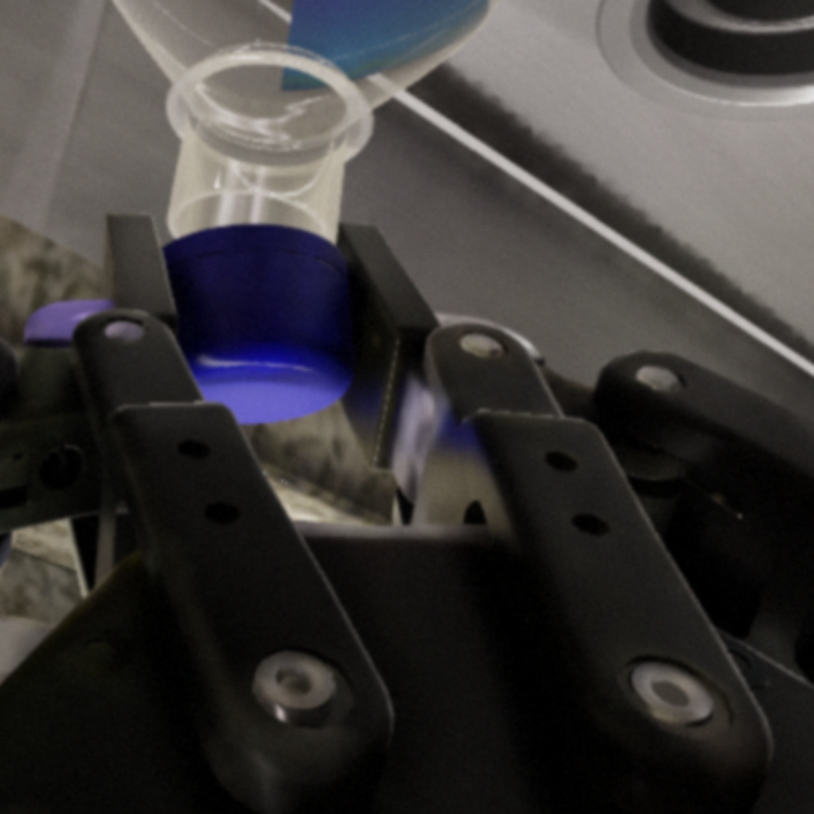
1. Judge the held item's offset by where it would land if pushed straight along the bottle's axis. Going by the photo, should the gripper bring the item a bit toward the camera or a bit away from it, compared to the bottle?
A bit toward the camera, 3.4 mm.
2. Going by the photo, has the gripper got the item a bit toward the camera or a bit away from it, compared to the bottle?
A bit away from the camera, 3.4 mm.
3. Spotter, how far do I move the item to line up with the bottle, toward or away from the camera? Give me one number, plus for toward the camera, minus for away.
+3.4 mm
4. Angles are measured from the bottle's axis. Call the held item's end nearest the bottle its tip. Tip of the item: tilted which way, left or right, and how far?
11° to the left
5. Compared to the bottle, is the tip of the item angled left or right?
Left.
